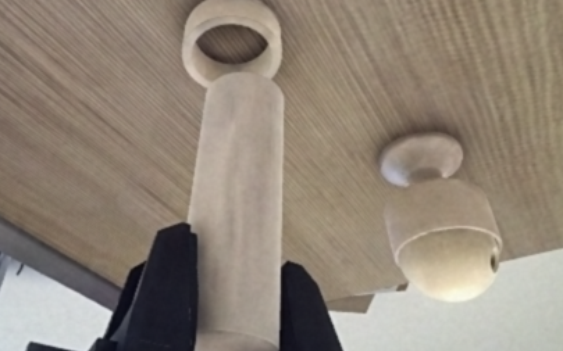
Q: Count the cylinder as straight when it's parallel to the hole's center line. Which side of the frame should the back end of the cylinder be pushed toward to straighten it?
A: Right
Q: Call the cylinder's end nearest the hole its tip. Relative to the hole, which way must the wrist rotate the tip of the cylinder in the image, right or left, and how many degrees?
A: Left, 3 degrees
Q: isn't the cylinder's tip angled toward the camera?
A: yes
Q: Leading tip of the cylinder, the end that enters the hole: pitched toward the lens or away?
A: Toward the lens
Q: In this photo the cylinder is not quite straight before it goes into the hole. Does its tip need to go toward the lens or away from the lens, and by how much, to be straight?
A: Away from the lens, 5°
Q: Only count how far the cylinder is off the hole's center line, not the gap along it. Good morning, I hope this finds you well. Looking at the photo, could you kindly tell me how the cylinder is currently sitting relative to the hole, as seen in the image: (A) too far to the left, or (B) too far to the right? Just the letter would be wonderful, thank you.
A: B
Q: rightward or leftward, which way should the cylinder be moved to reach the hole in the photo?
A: leftward
